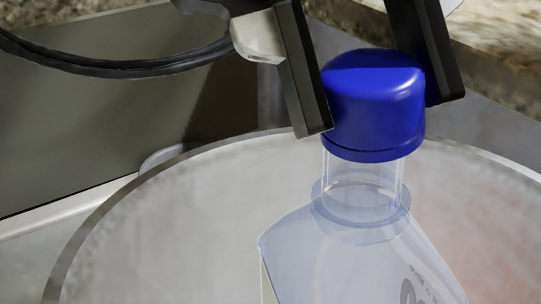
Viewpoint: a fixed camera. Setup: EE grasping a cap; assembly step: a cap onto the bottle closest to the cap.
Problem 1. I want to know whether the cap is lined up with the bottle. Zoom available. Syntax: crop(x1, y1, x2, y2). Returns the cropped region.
crop(280, 20, 460, 200)
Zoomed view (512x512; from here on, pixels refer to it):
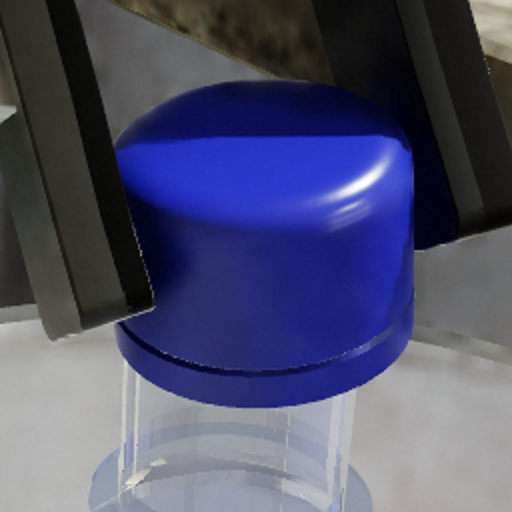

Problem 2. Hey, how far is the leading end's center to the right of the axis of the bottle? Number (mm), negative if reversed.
2

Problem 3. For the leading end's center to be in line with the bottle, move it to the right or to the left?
Left

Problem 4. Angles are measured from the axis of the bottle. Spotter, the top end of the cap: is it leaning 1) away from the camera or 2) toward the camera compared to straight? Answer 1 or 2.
2

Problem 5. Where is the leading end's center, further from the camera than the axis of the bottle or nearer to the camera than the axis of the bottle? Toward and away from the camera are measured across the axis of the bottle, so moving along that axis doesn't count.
Further

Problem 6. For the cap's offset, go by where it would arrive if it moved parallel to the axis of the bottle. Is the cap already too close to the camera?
No

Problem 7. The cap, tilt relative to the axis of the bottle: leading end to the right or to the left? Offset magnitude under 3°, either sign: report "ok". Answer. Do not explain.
Right

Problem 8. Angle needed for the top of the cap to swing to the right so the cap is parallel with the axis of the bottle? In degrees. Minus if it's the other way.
5
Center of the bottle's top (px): (240, 347)
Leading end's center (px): (262, 319)
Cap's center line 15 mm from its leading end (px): (257, 198)
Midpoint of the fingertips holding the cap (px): (277, 291)
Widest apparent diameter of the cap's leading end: 298 px
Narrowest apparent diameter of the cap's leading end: 167 px
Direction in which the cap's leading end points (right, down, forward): [0.12, 0.81, 0.58]
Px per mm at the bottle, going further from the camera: 4.7
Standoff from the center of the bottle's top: 3 mm
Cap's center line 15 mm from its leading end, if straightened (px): (270, 192)
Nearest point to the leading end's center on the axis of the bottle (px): (241, 325)
